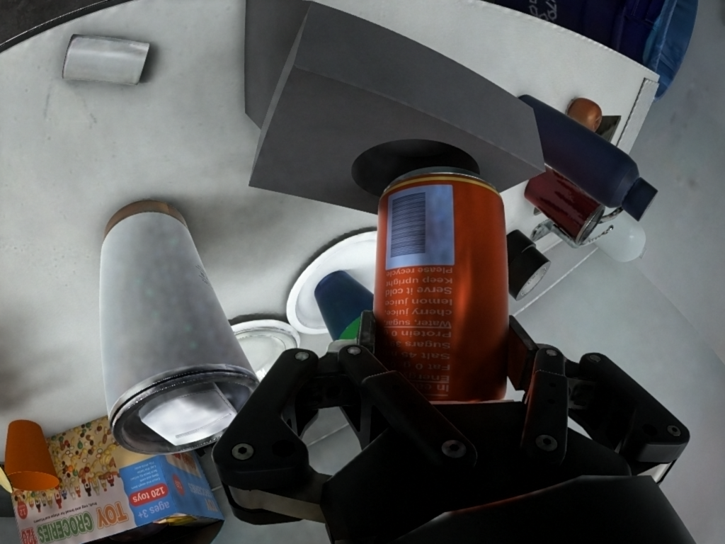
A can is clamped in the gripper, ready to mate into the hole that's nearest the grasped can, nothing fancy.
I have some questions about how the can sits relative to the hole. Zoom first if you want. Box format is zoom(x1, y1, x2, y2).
zoom(260, 30, 640, 410)
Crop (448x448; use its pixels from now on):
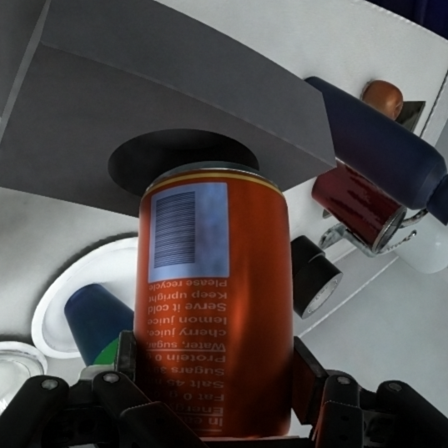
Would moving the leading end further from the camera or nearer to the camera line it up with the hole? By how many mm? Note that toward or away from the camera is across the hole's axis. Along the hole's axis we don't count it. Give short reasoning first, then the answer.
Leading end at [213, 188], hole at [183, 172]
Gap along the axis ≈ 4.9 mm
Pushed straight in, it lands at [212, 179]
Its miss has a component of 7.1 px further from the camera
Scale that way ≈ 1.05 px/mm
Offset = 7.1 / 1.05 = 6.8 mm
Answer: Nearer, 6.8 mm
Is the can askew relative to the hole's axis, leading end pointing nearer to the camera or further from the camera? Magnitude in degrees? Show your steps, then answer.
If it were straight, the can would be seen about 63° from end-on
It's seen about 64° from end-on
Its rear end leans 64 - 63 = 1° further from the camera, so its leading end points nearer to the camera
Answer: Nearer, 1 degree
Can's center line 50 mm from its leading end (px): [212, 297]
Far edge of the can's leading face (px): [211, 212]
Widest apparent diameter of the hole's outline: 151 px
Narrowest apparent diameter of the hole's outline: 74 px
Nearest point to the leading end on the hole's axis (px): [183, 181]
